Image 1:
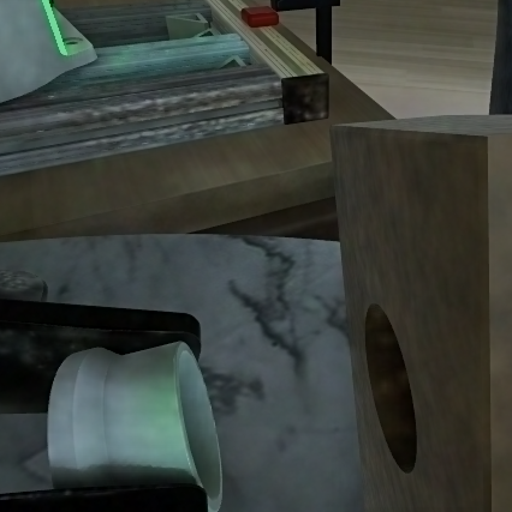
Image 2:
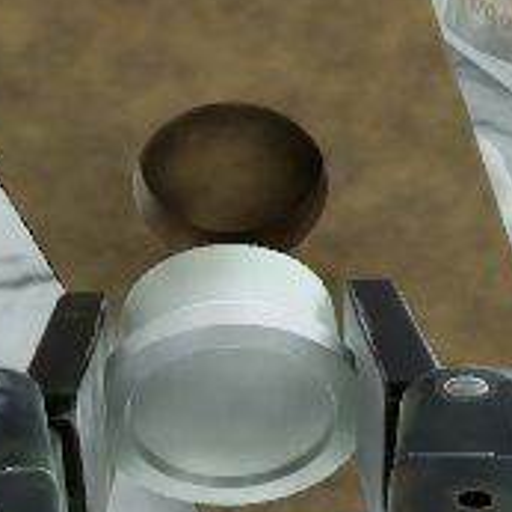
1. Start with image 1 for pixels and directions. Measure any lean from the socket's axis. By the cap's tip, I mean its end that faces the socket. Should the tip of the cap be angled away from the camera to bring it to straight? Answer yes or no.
yes
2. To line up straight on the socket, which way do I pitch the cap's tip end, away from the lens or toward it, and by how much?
Away from the lens, 4°
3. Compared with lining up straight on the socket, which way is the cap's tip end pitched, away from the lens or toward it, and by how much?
Toward the lens, 4°
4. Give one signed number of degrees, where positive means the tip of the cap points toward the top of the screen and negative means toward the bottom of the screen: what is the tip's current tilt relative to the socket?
5
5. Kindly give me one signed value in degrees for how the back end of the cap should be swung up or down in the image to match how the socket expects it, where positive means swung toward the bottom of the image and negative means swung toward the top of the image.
-5°
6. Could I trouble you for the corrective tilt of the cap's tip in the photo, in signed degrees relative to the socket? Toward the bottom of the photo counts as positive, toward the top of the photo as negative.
+5°
